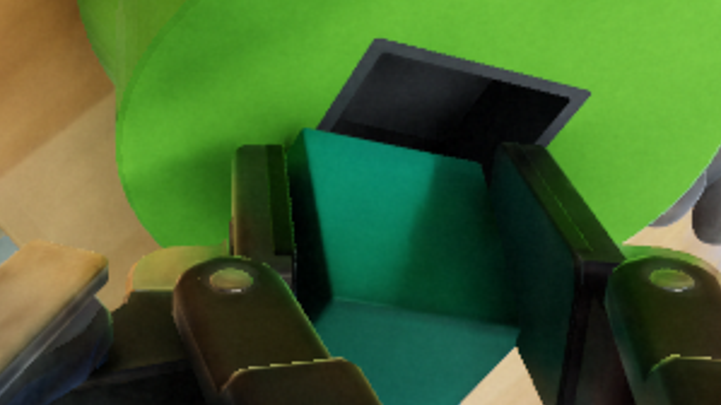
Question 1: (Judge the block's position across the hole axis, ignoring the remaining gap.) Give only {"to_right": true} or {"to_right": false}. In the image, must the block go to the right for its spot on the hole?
{"to_right": true}
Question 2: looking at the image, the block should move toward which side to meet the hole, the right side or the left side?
the right side
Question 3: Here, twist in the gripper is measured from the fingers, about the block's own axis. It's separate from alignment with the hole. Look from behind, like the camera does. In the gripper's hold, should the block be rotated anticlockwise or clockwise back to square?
It should be rotated anticlockwise by 18 degrees.
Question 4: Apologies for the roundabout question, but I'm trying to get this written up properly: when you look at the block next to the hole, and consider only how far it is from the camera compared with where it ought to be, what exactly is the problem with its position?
It's too far from the camera
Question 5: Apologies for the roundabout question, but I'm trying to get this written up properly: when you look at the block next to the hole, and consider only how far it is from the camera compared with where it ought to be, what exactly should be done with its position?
Move it closer to the camera
